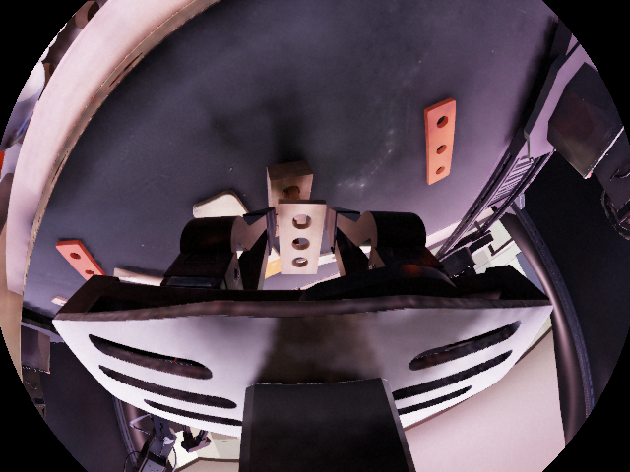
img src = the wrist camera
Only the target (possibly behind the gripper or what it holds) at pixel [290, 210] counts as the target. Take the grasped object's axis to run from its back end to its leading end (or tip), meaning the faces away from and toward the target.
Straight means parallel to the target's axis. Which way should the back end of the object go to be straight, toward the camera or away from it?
Away from the camera, by 18°.
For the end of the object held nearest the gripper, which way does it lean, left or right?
left
